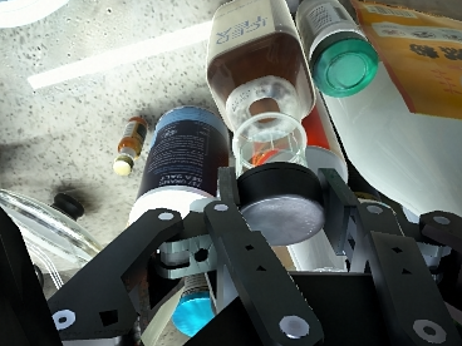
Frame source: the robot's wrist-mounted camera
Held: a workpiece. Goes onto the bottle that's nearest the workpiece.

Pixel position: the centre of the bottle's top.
(272, 177)

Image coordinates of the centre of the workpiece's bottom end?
(275, 191)

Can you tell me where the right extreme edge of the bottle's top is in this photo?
(309, 172)

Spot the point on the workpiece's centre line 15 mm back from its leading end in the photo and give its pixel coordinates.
(279, 218)

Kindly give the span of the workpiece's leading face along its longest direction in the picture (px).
89 px

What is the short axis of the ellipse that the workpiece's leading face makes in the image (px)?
56 px

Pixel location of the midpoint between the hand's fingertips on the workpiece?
(273, 187)

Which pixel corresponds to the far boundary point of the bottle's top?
(275, 203)

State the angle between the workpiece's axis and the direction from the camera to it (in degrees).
51 degrees

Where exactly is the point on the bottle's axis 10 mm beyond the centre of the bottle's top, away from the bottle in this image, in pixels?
(274, 191)

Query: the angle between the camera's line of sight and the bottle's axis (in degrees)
40 degrees

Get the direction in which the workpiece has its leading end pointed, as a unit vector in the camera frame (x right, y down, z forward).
[0.03, -0.73, 0.68]

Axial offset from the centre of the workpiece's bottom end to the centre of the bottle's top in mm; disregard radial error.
10.0 mm

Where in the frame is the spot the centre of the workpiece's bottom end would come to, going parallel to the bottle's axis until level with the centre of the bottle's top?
(273, 177)

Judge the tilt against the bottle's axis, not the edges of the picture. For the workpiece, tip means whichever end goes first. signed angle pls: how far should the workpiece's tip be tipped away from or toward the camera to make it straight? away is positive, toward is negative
+8°

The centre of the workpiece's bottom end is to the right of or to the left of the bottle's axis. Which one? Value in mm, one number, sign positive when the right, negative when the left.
0.4

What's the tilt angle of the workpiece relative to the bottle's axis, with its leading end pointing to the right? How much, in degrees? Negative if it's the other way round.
-1

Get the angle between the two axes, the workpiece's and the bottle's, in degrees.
8 degrees
